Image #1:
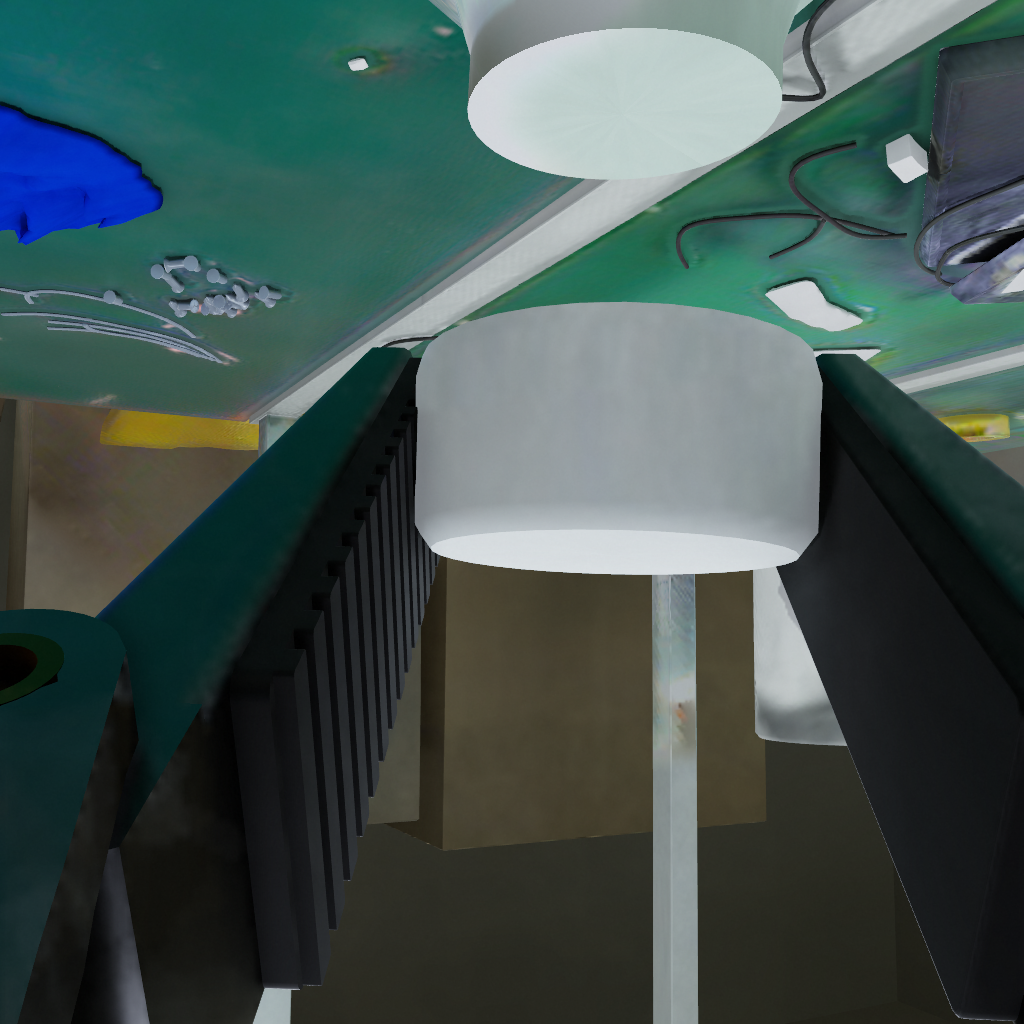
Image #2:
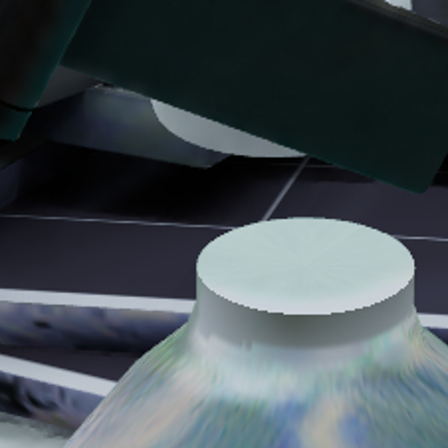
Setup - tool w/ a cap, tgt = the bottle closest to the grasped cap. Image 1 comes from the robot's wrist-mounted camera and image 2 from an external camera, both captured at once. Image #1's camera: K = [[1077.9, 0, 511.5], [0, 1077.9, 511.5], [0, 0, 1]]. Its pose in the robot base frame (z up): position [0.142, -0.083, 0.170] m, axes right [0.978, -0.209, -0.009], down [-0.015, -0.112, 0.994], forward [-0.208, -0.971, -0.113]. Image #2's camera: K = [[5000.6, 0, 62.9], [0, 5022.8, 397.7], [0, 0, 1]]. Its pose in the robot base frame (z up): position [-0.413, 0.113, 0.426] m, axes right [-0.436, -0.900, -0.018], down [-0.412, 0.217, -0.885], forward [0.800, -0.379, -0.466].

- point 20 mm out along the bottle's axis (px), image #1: (623, 315)
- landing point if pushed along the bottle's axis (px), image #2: (282, 271)
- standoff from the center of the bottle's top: 26 mm

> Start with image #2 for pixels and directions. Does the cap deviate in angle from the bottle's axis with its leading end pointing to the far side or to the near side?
far side

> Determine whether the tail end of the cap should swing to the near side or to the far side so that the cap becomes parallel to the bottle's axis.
far side
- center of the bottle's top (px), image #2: (305, 265)
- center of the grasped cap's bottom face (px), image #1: (615, 369)
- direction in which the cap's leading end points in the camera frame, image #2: [0.05, 0.87, 0.50]
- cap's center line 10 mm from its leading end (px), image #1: (613, 477)
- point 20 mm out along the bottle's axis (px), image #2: (306, 132)
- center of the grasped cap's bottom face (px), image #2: (282, 97)
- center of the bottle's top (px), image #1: (622, 114)
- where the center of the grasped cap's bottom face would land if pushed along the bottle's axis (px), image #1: (615, 95)

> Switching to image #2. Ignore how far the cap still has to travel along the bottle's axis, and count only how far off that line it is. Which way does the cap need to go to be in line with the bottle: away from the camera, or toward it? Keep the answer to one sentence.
It needs to go away from the camera.

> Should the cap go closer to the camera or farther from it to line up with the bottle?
Farther

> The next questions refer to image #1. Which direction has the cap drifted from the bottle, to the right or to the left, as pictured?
It has drifted to the left.
